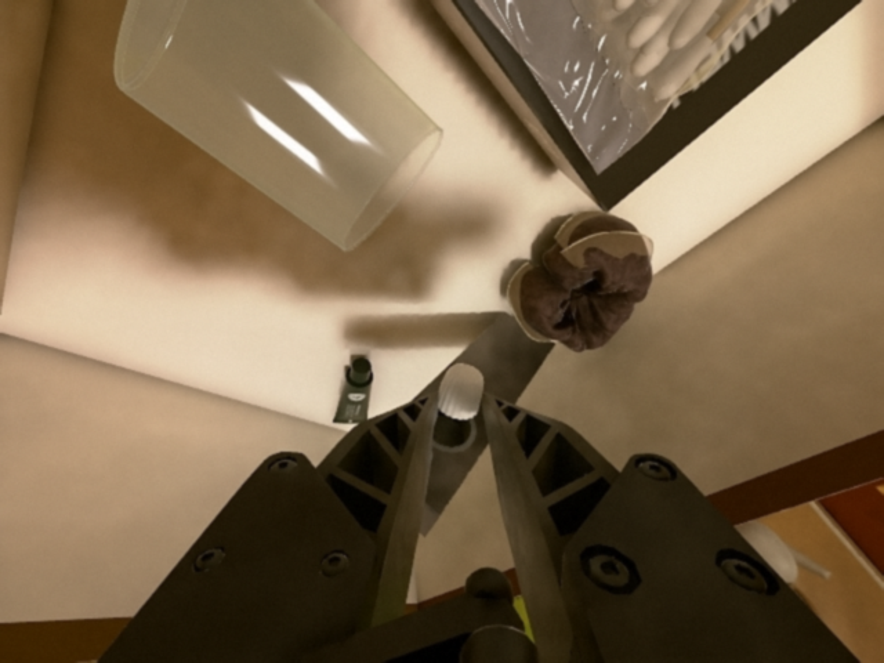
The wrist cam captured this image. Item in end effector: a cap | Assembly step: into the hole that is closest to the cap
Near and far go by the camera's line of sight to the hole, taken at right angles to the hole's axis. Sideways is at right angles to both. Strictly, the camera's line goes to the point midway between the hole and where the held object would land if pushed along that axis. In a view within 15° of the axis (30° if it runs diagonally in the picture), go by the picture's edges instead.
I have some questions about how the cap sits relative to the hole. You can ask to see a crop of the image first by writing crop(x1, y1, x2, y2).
crop(370, 330, 510, 470)
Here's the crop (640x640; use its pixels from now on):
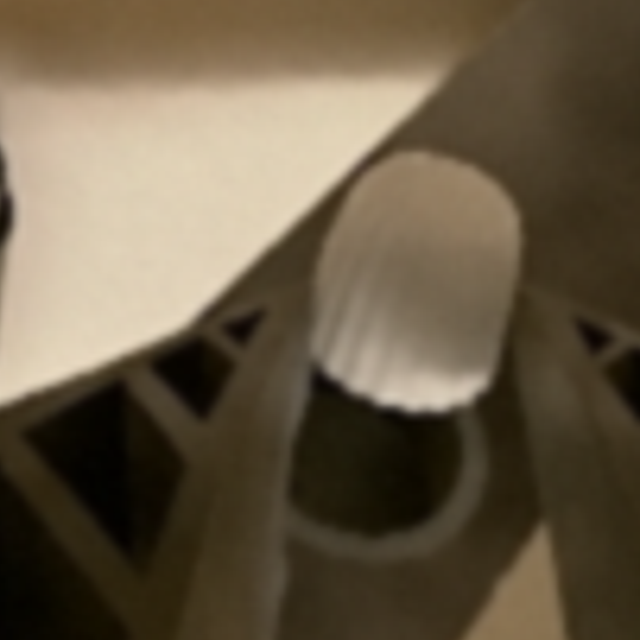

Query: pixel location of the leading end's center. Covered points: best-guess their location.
(398,338)

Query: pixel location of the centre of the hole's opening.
(356,432)

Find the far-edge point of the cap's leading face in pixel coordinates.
(429,284)

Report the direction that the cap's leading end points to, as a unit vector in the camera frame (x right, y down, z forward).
[-0.21, 0.86, 0.47]

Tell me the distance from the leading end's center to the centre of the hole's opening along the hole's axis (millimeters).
12.6 mm

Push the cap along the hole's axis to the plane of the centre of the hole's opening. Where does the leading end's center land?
(353,426)

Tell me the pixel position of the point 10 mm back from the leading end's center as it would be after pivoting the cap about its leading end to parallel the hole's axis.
(439,259)

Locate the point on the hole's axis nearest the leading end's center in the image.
(402,344)

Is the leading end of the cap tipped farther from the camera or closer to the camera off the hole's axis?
closer

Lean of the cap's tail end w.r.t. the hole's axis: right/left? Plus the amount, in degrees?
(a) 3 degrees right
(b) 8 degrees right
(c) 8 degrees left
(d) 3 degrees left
c

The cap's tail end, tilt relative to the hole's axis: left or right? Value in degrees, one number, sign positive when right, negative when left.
-8

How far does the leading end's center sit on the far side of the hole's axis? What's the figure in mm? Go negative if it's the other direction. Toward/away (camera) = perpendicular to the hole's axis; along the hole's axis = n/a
+0.3
